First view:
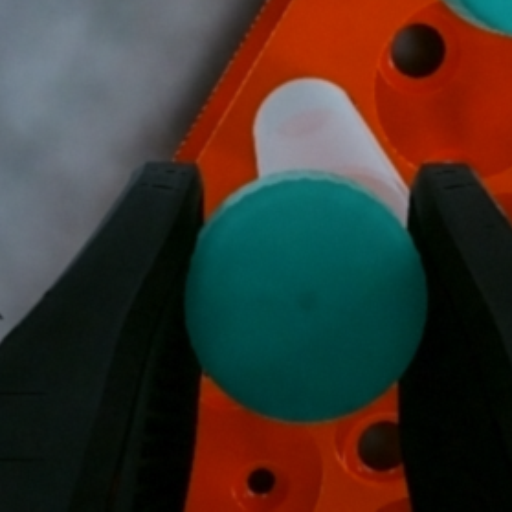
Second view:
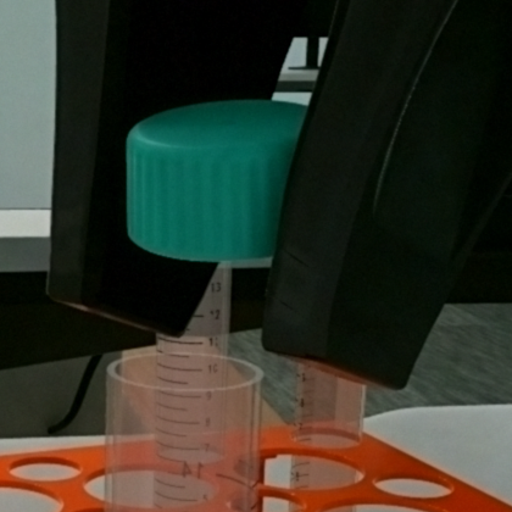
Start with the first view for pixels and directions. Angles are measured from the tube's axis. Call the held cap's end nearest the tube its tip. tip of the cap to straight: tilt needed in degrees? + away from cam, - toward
-11°

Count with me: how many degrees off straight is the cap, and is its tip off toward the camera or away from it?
11 degrees, away from the camera.

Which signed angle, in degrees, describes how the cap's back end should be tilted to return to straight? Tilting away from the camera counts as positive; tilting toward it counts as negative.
+11°

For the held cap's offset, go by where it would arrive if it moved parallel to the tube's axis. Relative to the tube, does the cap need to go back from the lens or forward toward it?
Back from the lens, 2.4 mm.

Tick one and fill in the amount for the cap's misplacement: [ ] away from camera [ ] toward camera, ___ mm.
Toward camera, 2.4 mm

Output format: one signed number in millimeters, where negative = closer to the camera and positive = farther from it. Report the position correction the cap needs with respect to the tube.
2.4

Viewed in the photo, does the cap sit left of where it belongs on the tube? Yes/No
Yes

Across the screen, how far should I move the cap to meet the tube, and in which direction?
5.3 mm to the right

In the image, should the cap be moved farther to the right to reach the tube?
Yes
